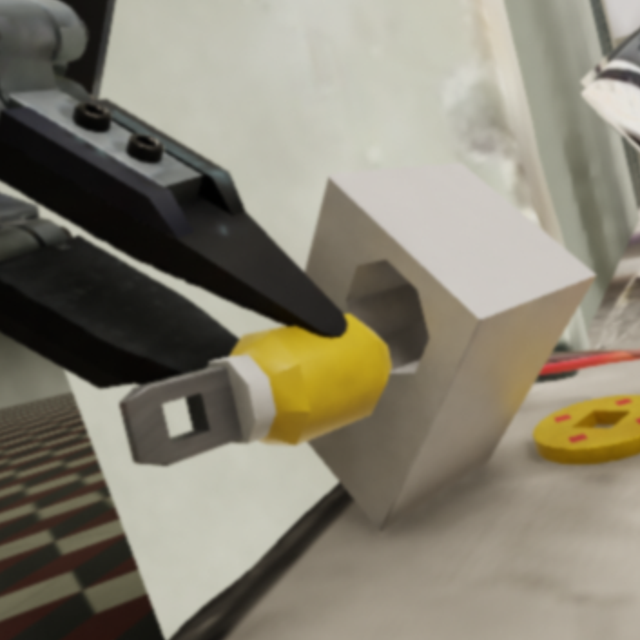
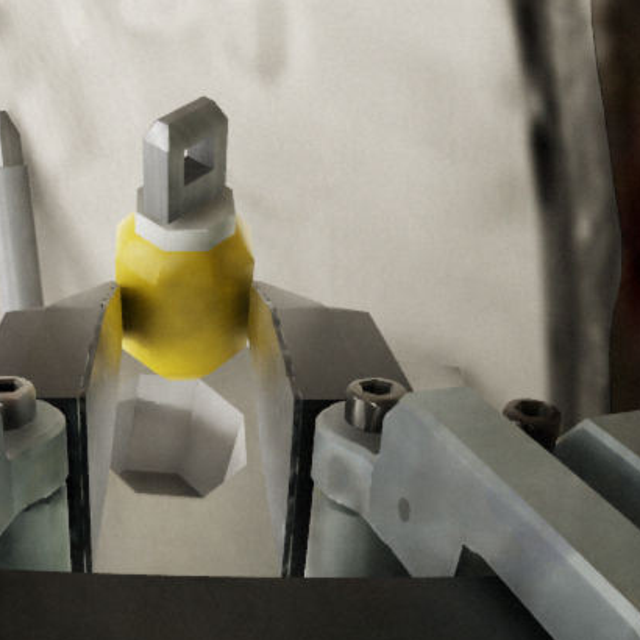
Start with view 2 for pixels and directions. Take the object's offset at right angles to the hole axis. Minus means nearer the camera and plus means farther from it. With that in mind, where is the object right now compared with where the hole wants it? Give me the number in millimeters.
+8.1 mm
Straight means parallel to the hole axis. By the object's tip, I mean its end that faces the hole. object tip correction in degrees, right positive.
-7
